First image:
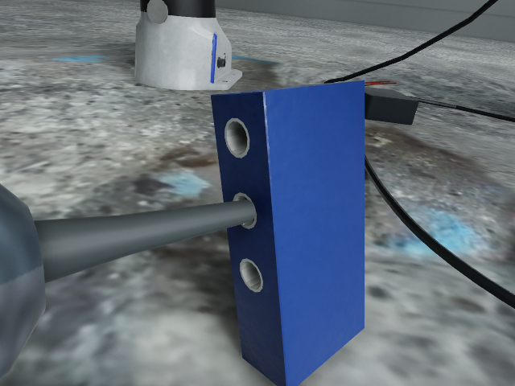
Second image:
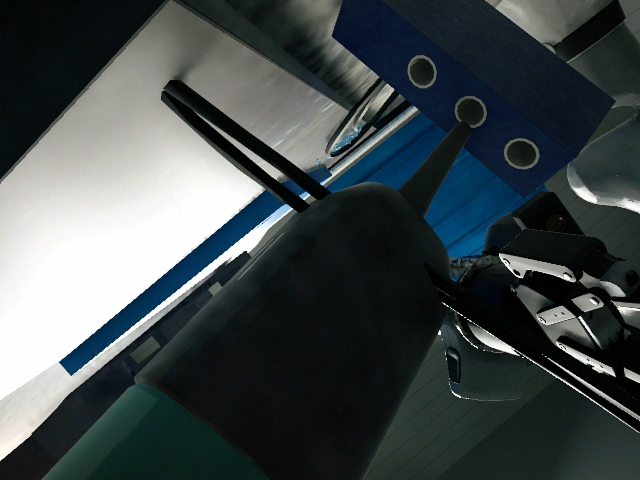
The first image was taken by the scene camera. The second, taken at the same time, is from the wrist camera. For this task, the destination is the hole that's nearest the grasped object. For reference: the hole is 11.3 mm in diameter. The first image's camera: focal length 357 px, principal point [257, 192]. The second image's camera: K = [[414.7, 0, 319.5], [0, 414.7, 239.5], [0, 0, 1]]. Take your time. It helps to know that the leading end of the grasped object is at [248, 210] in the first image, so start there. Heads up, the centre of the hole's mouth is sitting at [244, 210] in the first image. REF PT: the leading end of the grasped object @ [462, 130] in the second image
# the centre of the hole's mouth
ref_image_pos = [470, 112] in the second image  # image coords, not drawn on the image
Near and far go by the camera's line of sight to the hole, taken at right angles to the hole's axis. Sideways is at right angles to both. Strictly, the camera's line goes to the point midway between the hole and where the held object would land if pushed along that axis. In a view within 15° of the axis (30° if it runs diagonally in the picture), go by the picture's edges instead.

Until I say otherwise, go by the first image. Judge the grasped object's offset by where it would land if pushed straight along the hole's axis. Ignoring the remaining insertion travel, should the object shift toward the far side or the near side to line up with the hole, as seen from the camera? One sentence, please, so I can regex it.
It should shift toward the far side.

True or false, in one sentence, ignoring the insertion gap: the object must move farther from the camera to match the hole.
True, it must move farther from the camera.

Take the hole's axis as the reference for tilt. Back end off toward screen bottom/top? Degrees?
Toward screen top, 7°

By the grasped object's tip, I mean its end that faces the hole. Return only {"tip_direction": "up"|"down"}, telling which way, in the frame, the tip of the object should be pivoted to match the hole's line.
{"tip_direction": "up"}
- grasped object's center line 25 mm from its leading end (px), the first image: [180, 224]
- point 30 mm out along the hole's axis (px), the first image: [168, 239]
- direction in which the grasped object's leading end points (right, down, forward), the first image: [0.77, -0.13, 0.62]
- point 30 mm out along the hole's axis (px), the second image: [432, 145]
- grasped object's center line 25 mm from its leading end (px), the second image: [439, 162]
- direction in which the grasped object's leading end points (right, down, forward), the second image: [0.54, -0.64, 0.55]
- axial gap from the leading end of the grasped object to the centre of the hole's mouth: 3 mm
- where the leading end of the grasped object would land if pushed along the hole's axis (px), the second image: [466, 126]
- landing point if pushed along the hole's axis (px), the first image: [255, 208]

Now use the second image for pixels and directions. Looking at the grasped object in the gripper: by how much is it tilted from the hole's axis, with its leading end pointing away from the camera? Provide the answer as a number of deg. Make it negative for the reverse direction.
3
